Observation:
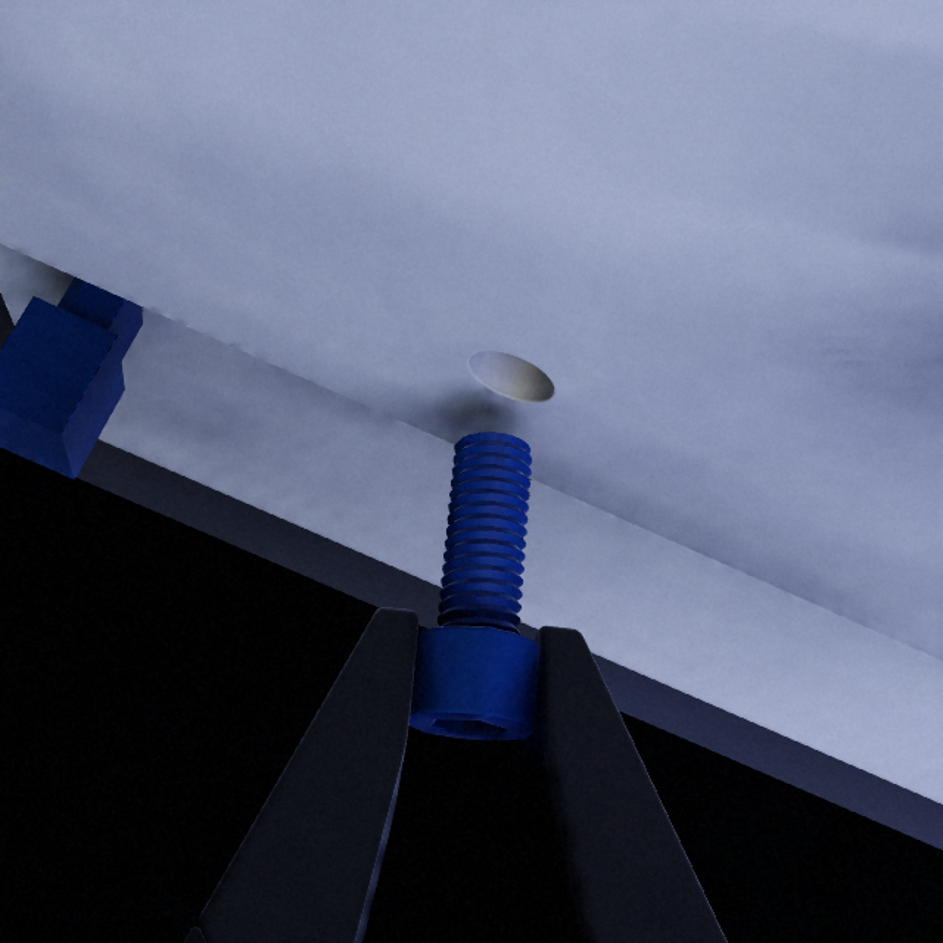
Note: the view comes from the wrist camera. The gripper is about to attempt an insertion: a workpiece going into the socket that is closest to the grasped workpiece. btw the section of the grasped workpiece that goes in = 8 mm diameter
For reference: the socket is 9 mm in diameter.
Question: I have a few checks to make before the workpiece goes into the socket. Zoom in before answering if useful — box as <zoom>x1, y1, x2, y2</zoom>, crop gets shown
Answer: <zoom>270, 270, 830, 830</zoom>
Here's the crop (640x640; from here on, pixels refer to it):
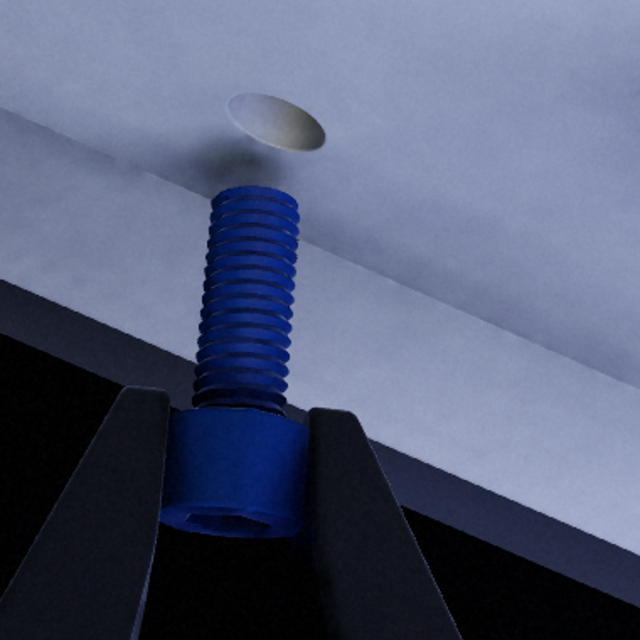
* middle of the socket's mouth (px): (275, 124)
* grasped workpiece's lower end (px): (256, 205)
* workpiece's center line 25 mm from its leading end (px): (232, 481)
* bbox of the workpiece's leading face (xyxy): [211, 185, 301, 223]
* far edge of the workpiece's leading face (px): (249, 222)
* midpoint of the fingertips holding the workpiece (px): (249, 414)
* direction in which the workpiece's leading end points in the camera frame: [0.09, -0.91, 0.39]
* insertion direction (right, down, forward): [0.35, -0.86, 0.36]
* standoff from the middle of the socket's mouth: 6.0 mm
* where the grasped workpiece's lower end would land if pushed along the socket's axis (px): (278, 148)
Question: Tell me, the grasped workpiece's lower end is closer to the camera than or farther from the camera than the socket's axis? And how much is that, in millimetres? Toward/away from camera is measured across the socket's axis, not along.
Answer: farther, 4.4 mm
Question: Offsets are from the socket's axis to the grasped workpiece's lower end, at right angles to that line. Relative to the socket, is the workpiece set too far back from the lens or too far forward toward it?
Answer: Too far back from the lens, 4.4 mm.
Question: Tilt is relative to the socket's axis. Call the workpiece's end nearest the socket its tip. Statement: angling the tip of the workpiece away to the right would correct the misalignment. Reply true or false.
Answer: true
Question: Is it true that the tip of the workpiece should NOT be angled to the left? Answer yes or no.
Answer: yes
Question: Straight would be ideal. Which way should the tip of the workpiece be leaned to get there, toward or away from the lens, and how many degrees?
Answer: Toward the lens, 2.7°
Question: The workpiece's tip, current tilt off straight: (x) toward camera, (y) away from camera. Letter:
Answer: y
